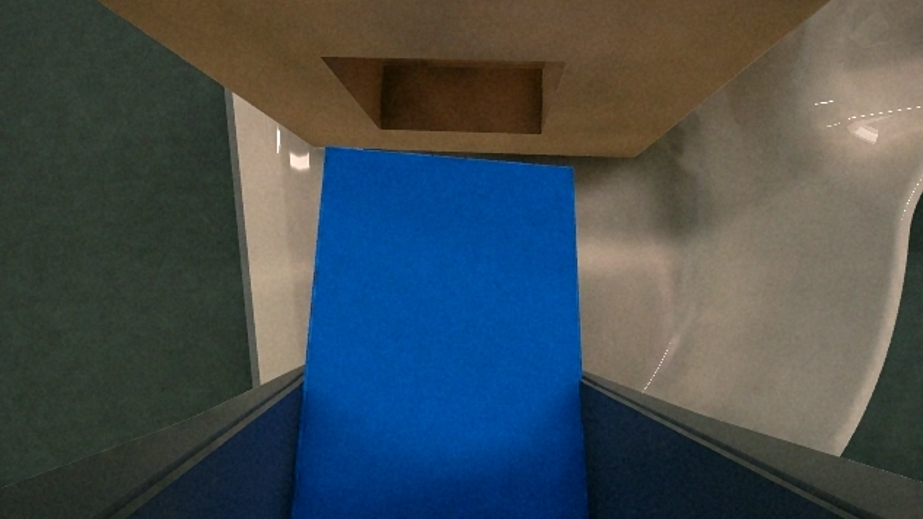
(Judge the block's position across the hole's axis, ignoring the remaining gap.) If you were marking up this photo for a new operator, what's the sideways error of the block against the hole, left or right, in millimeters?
Left, 1.5 mm
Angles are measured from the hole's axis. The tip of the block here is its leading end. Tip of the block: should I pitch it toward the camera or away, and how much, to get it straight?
Toward, 12°
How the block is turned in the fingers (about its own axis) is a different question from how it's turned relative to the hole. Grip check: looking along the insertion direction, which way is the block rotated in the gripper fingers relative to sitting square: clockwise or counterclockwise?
Clockwise
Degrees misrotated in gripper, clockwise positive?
+3°
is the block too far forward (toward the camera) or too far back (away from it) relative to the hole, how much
too far forward, 4.3 mm
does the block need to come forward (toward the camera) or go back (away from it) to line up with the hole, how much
back, 4.3 mm
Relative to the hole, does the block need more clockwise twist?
No.
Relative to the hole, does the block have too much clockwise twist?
Yes.
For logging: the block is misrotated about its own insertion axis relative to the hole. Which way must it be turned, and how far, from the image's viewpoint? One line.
counterclockwise 12 degrees
